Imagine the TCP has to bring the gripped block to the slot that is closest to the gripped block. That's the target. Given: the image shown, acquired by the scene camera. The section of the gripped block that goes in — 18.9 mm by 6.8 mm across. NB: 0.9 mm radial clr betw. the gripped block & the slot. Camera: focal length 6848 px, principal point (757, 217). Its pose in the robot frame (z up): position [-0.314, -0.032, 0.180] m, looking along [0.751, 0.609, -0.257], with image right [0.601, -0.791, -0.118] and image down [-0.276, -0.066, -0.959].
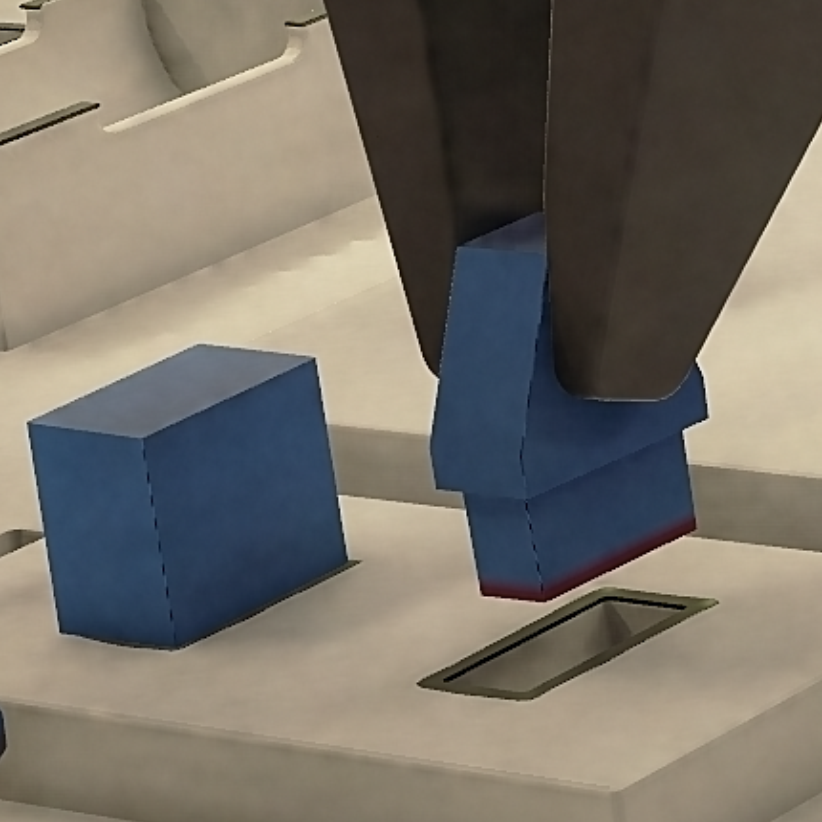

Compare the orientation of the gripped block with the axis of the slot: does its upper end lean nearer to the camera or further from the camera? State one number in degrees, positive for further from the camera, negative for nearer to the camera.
+1
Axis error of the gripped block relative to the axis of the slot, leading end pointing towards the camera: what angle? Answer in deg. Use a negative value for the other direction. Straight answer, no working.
+1
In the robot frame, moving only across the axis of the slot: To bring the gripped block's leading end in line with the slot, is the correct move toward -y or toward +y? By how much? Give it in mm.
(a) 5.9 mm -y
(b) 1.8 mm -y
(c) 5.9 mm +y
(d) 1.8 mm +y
d
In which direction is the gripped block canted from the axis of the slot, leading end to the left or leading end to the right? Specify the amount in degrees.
right, 1 degree
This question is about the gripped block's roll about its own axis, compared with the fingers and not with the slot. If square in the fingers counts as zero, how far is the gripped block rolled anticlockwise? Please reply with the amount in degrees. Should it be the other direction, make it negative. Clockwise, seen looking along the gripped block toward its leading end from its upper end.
0
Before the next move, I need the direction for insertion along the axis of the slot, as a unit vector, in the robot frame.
[0.00, 0.00, -1.00]
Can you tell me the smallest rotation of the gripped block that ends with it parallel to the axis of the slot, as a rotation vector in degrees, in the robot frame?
[1, 0, 0]
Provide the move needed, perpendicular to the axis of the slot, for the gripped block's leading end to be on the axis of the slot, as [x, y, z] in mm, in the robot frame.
[-1.8, 1.8, 0.0]
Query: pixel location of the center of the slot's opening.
(565, 643)
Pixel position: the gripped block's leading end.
(588, 563)
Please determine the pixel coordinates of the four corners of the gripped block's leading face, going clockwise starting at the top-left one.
(477, 597), (631, 522), (698, 529), (544, 605)
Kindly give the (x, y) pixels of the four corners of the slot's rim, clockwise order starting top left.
(437, 681), (605, 594), (691, 605), (524, 693)
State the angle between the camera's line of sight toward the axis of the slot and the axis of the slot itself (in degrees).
72 degrees
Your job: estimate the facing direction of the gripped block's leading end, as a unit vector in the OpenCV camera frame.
[0.13, 0.96, 0.24]
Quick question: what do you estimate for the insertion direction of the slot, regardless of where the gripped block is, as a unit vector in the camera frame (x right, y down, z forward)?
[0.12, 0.96, 0.26]
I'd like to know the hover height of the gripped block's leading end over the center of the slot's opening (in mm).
6.1 mm
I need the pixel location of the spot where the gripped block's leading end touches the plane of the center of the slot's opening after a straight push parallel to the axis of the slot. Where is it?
(598, 637)
